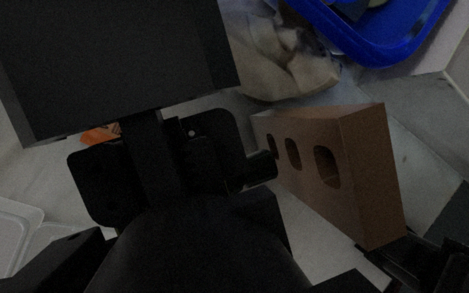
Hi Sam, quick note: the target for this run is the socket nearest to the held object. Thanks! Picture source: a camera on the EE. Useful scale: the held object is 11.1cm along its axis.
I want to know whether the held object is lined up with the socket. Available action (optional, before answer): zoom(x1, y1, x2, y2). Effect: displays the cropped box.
zoom(200, 80, 330, 210)
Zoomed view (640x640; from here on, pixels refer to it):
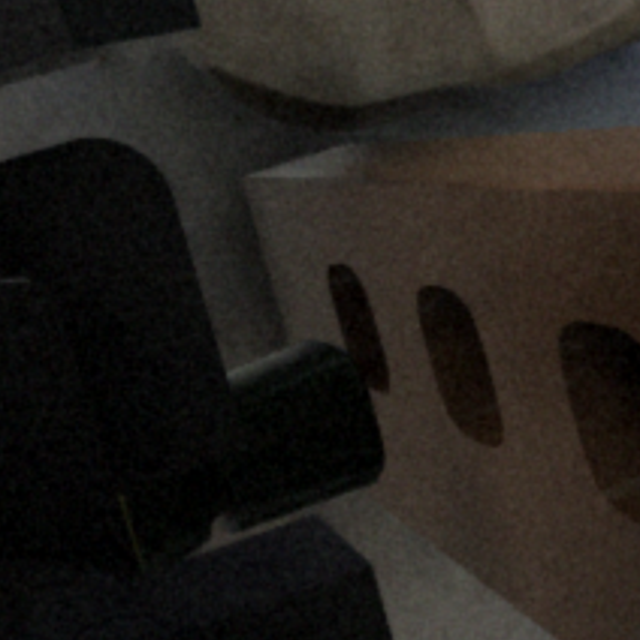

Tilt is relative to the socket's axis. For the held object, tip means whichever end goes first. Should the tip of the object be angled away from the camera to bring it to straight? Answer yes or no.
no

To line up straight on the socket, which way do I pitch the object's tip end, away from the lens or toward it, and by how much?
Toward the lens, 7°

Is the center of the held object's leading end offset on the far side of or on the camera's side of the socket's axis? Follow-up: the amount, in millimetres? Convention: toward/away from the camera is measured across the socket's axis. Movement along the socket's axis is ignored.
1.7 mm to the far side

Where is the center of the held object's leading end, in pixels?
(349, 407)

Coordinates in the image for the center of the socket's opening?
(458, 365)

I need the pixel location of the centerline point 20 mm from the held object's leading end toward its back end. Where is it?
(231, 452)

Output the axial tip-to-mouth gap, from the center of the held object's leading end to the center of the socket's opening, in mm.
17.8

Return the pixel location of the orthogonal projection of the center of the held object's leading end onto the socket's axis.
(351, 403)

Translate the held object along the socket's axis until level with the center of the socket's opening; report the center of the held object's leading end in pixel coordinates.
(455, 369)

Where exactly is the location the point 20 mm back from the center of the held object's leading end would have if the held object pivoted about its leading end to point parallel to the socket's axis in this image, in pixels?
(227, 451)
